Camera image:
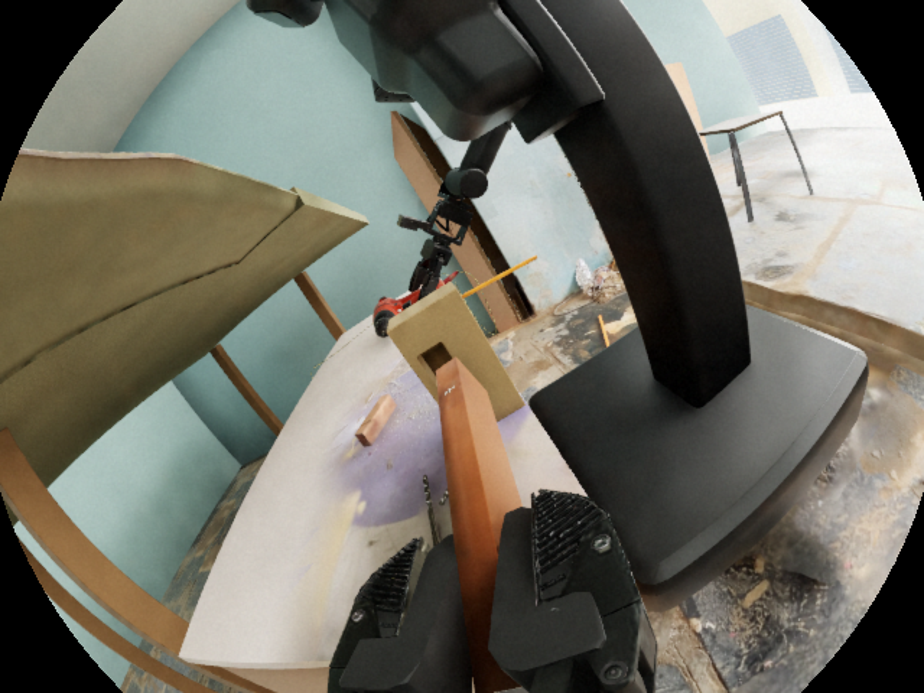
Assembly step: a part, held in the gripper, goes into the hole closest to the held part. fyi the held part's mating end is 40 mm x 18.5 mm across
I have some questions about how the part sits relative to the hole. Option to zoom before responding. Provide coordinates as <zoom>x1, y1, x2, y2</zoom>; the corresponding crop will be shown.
<zoom>360, 300, 610, 550</zoom>
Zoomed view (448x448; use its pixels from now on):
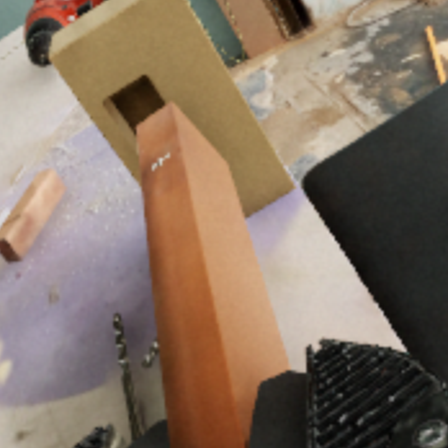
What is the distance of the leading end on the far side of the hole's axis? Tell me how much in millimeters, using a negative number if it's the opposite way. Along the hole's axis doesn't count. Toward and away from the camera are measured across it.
3.0
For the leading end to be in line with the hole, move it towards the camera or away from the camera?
Towards
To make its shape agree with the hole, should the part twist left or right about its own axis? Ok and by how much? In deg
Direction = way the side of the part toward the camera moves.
7° right
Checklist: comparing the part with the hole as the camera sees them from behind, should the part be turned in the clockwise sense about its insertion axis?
Yes
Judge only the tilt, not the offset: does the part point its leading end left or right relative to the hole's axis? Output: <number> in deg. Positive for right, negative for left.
4
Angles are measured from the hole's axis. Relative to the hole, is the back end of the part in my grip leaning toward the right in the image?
No
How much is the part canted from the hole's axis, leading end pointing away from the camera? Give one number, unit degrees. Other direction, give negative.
-7
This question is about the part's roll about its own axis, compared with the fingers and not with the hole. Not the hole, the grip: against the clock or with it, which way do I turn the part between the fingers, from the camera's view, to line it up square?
with
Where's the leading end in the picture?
(183,146)
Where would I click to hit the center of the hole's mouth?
(150,127)
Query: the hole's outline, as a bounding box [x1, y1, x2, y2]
[100, 73, 197, 178]
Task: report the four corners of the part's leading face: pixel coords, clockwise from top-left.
(134,127), (172,100), (228,165), (193,188)
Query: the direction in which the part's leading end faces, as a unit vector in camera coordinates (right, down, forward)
[-0.11, -0.45, 0.89]
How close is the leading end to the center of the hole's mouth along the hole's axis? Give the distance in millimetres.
Unclear at this size: roughly 1 to 28 mm. A closer look would settle it.
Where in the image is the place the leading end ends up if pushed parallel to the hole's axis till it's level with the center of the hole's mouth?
(176,126)
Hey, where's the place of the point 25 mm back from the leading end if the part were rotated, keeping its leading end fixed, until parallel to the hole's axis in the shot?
(193,175)
